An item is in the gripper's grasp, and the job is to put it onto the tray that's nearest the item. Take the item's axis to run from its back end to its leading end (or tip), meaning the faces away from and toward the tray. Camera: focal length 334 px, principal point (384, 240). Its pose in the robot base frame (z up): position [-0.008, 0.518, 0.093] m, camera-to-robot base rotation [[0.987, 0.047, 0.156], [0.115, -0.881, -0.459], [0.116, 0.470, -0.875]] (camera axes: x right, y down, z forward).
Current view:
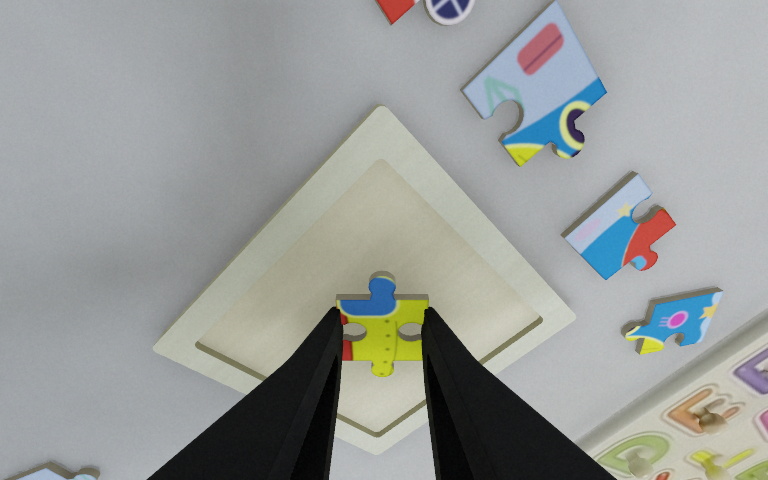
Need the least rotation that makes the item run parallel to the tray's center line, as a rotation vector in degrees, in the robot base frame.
[-5, 6, 0]
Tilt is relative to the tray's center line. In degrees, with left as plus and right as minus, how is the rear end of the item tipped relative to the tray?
+7°
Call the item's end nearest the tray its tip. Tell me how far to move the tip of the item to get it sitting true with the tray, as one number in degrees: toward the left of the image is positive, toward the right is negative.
7°
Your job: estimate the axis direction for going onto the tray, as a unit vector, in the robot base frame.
[0.00, 0.00, -1.00]
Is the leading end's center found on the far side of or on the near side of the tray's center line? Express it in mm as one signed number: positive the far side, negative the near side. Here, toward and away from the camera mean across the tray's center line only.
-4.8
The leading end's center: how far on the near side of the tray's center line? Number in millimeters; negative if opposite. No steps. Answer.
4.8
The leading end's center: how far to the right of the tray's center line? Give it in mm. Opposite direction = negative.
1.5
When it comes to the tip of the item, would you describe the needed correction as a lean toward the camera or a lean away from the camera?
Away
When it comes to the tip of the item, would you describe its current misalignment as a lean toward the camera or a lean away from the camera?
Toward
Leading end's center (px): (382, 326)
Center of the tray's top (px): (378, 327)
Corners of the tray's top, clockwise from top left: (380, 152), (542, 316), (377, 433), (194, 340)
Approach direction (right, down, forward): [-0.12, -0.47, 0.87]
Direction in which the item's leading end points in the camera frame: [0.00, -0.53, 0.85]
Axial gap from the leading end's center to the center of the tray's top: 5.0 mm
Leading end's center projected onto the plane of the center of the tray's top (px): (380, 316)
